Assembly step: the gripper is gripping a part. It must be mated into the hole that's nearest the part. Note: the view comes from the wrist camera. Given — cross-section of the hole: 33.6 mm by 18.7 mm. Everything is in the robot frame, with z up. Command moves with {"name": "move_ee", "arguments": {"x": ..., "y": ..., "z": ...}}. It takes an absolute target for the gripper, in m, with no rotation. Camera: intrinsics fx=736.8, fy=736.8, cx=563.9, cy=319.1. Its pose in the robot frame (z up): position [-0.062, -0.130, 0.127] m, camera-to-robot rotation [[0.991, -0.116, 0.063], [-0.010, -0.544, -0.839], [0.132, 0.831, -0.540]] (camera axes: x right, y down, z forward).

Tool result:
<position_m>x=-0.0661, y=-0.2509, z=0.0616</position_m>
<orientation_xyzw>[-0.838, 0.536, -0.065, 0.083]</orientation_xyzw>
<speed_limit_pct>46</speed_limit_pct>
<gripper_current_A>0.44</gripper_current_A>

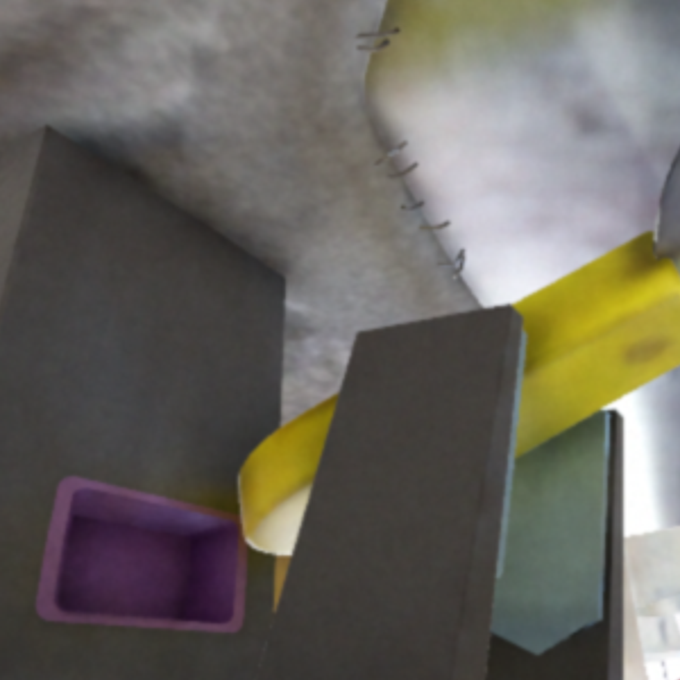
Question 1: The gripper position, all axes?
x=-0.0661, y=-0.2509, z=0.0616

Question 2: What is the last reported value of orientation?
[-0.838, 0.536, -0.065, 0.083]
